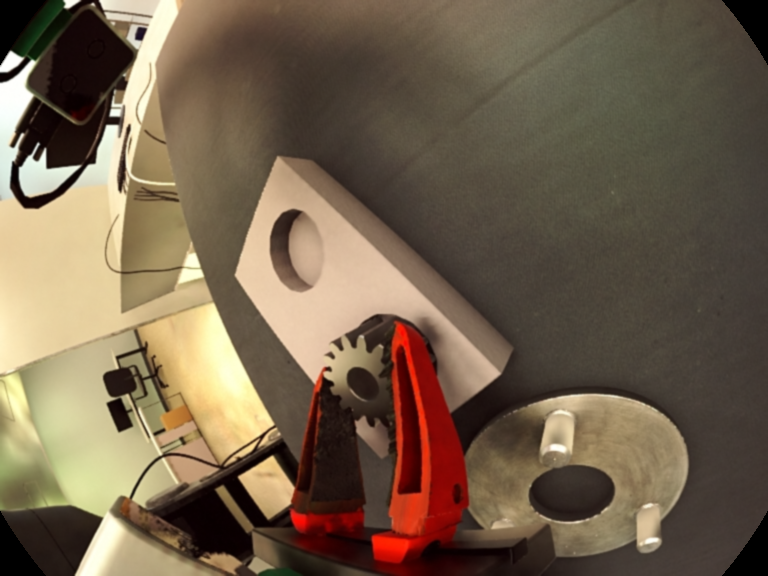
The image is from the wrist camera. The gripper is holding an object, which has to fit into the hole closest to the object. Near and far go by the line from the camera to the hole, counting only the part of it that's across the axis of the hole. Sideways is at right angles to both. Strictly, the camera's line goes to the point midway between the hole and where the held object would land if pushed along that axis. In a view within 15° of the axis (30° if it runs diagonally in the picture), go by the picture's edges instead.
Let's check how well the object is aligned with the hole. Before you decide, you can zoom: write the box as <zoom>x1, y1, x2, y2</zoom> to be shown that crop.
<zoom>310, 270, 510, 470</zoom>
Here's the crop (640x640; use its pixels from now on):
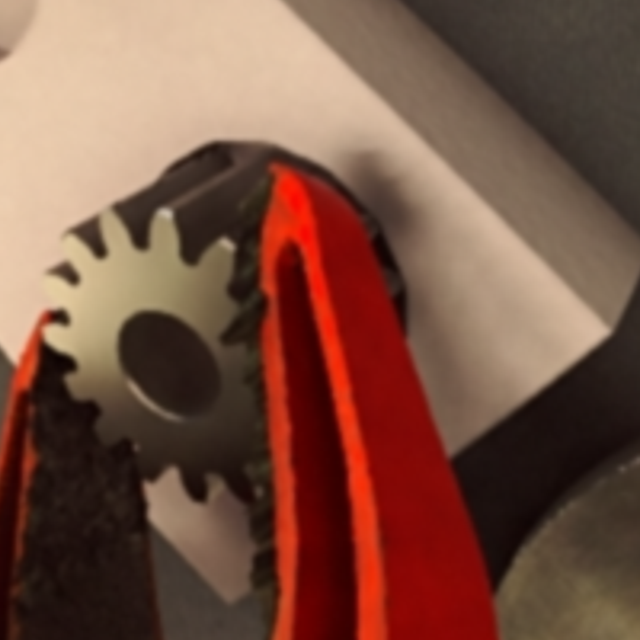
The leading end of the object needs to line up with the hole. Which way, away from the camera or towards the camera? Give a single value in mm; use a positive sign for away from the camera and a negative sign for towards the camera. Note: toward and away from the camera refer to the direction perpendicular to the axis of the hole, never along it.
2.2
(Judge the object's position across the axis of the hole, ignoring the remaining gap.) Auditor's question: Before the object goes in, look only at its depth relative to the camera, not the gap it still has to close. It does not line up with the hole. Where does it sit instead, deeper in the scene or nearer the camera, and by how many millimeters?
Nearer the camera, 2.2 mm
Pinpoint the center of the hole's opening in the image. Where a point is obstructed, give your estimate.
[262, 291]
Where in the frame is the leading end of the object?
[268, 286]
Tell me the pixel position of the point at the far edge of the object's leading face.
[184, 348]
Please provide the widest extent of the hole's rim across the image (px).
314 px
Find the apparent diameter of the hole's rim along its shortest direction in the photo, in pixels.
240 px
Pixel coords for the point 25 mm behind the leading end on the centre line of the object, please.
[168, 366]
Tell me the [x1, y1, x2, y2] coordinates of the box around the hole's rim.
[138, 140, 407, 427]
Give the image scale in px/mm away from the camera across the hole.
5.2
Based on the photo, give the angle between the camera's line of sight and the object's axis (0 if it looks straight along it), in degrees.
40°
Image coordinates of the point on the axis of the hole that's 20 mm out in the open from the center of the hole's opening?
[181, 350]
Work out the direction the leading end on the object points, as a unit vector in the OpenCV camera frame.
[0.52, -0.22, 0.83]
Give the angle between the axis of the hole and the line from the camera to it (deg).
41°
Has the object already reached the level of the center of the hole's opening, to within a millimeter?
yes
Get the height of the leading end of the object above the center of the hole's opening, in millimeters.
0.9 mm
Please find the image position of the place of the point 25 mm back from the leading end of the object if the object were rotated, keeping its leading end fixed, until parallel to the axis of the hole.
[163, 363]
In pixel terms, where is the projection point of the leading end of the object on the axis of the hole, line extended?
[259, 293]
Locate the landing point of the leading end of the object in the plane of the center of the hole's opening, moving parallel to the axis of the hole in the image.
[271, 284]
